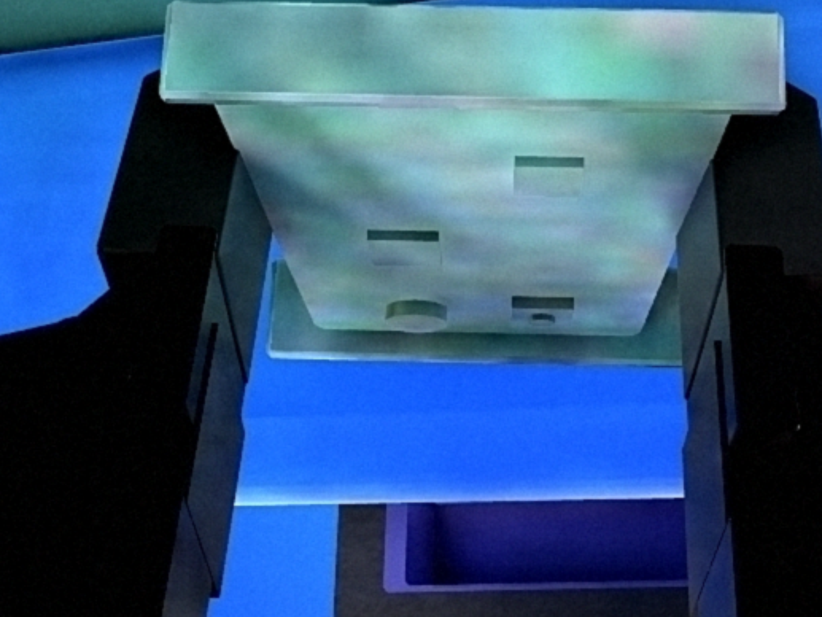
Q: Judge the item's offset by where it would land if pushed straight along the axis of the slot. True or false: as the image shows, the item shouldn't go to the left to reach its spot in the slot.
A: True
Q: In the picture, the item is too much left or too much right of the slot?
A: Too much left
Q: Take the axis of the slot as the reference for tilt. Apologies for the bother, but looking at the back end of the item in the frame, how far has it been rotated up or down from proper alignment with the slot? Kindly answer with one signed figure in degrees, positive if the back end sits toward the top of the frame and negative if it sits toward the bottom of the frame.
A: -3.6°
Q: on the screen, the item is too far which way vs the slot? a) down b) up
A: b
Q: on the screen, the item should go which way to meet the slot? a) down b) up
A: a
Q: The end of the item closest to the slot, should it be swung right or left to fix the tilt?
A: It should be swung right.
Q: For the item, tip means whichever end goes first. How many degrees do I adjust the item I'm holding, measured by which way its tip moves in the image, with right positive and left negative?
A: 15.8°
